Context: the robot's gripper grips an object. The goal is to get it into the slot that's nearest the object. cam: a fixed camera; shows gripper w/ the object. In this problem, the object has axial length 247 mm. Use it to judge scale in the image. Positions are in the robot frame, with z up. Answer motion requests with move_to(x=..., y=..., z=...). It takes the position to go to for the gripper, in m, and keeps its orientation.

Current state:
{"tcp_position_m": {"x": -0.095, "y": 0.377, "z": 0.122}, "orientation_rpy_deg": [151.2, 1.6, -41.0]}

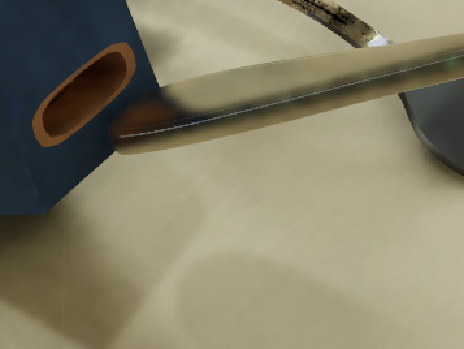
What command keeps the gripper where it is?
move_to(x=-0.095, y=0.377, z=0.122)
